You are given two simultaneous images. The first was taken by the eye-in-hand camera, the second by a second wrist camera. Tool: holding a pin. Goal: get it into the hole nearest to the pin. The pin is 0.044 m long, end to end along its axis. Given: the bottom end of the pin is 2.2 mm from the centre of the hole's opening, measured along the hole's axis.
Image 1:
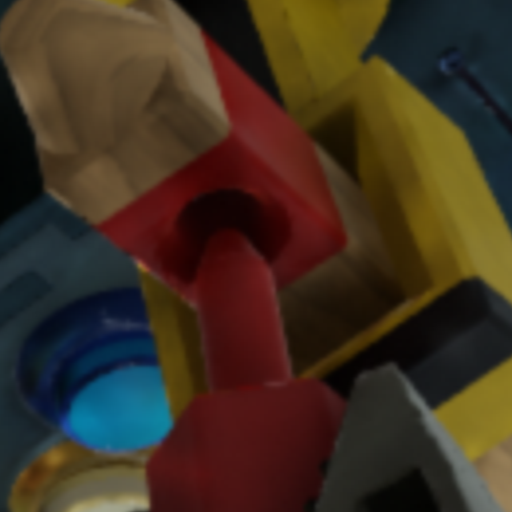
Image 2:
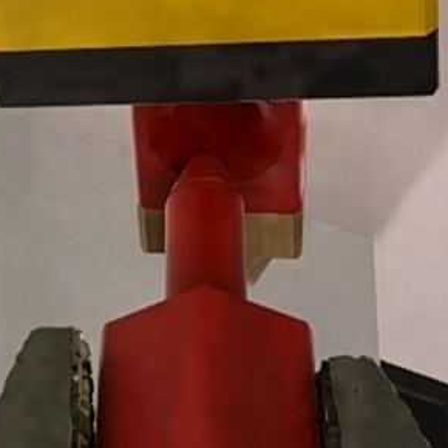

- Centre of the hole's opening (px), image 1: [224, 237]
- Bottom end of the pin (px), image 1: [225, 239]
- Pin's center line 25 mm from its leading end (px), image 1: [266, 474]
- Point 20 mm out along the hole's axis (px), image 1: [273, 408]
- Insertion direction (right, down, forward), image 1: [-0.22, -0.62, 0.75]
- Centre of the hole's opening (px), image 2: [215, 135]
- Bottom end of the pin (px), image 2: [204, 166]
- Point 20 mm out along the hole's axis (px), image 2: [198, 297]
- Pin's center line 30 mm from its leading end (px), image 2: [207, 433]
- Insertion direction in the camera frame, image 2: [0.13, -0.66, 0.74]
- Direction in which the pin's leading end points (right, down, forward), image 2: [0.05, -0.68, 0.73]
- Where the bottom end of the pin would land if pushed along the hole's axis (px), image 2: [206, 149]
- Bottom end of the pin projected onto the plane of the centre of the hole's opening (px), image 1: [220, 222]
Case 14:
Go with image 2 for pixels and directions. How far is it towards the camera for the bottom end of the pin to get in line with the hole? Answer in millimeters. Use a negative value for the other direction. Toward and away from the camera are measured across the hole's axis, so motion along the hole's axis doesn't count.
2.0
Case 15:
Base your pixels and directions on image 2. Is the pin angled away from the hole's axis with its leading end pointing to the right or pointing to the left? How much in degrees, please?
Left, 5 degrees
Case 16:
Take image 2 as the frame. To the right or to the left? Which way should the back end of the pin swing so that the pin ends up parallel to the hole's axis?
Left
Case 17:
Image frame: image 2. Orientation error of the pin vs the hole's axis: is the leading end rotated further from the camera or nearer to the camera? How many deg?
0 degrees
